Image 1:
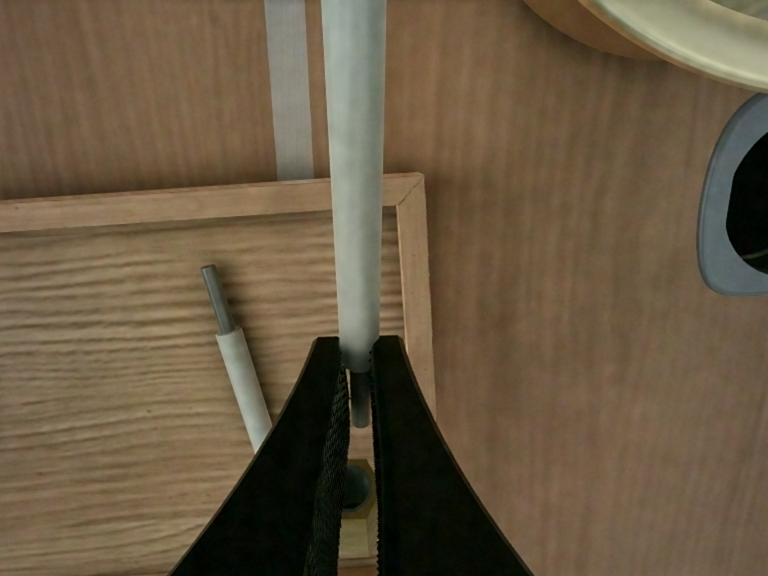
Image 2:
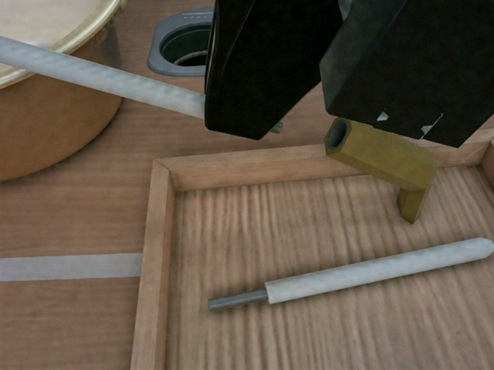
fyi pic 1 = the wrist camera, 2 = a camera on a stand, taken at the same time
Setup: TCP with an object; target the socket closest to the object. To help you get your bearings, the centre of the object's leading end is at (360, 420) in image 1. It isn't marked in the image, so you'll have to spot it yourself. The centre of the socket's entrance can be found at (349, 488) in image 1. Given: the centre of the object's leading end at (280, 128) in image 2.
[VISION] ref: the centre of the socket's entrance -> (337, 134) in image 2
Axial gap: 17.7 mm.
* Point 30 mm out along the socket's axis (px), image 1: (342, 439)
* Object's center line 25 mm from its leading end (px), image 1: (359, 349)
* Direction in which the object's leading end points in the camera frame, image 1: [-0.02, 0.78, 0.63]
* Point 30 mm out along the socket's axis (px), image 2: (265, 102)
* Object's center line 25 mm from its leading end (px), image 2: (214, 109)
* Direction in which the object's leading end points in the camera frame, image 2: [0.94, 0.23, 0.24]
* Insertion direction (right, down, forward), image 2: [0.87, 0.32, 0.37]
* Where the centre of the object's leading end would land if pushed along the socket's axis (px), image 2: (320, 145)
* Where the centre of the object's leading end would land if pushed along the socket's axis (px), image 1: (362, 450)
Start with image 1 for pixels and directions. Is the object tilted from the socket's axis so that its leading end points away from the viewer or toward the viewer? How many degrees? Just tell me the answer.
10° toward
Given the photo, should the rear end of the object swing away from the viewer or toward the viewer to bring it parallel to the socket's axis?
Toward
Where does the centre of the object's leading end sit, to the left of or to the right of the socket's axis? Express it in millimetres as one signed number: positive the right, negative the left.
4
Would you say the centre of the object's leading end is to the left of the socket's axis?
No
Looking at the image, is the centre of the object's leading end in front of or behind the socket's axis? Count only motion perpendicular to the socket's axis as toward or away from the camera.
Behind
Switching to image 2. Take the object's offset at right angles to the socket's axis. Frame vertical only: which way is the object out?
Toward the bottom
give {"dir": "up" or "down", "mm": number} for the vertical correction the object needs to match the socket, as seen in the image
{"dir": "up", "mm": 6}
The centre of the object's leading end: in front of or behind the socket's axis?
Behind
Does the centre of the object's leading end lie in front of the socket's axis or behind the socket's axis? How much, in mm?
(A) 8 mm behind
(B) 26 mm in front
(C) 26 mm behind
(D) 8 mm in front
A
